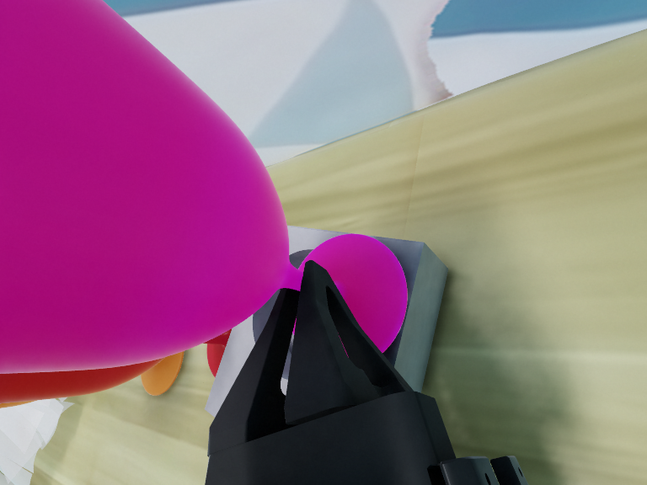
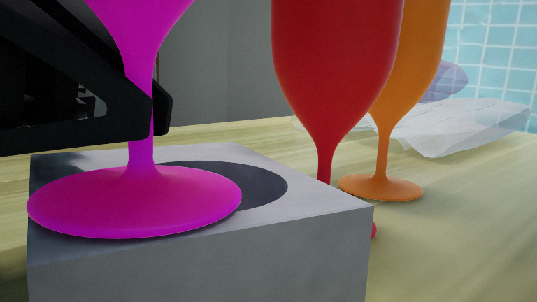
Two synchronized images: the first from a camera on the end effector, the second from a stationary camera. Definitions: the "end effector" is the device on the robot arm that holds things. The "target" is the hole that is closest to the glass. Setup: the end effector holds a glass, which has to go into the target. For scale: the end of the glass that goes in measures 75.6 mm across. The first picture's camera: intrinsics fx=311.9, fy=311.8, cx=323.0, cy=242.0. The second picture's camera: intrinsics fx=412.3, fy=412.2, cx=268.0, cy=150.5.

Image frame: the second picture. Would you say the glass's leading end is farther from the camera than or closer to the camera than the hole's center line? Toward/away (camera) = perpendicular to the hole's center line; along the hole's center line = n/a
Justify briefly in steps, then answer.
The second picture: leading end at [141, 197], hole at [198, 182]
The first picture: leading end at [342, 297], hole at [299, 310]
Let g be the gap along the axis, d the offset away from the second picture's camera, and s the offset to the right in the second picture
s ≈ -22.7 mm
In the second picture it looks -5.6 mm out along the axis: 0.96 g + 0.29 d + 0.02 s = -5.6
In the first picture it looks -12.8 mm across the axis (down is positive): 0.94 d - 0.34 s = -12.8
Solving: g = 1.2 mm, d = -21.8 mm
Answer: Closer
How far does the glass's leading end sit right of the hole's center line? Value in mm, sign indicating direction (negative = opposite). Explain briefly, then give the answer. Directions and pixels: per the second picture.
Leading end at [141, 197], hole at [198, 182]
Gap along the axis ≈ 1.2 mm
Pushed straight in, it lands at [141, 200]
Its miss has a component of 56.7 px left
Scale that way ≈ 2.49 px/mm
Offset = 56.7 / 2.49 = 22.8 mm
Answer: -22.8
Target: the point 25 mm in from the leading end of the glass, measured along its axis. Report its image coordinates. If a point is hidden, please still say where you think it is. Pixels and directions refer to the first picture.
[318, 288]
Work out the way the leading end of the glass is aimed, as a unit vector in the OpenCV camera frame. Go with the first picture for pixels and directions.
[0.54, 0.32, 0.78]
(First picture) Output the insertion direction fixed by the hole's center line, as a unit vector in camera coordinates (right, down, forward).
[0.54, 0.32, 0.78]
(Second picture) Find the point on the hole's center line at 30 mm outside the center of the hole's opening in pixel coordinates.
[198, 114]
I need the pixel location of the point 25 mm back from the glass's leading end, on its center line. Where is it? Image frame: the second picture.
[140, 132]
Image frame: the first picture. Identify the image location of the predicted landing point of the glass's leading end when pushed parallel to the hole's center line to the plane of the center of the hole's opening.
[343, 297]
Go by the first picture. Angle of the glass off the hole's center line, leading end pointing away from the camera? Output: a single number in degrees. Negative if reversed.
0
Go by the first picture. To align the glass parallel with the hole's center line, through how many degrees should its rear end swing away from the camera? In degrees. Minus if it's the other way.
0
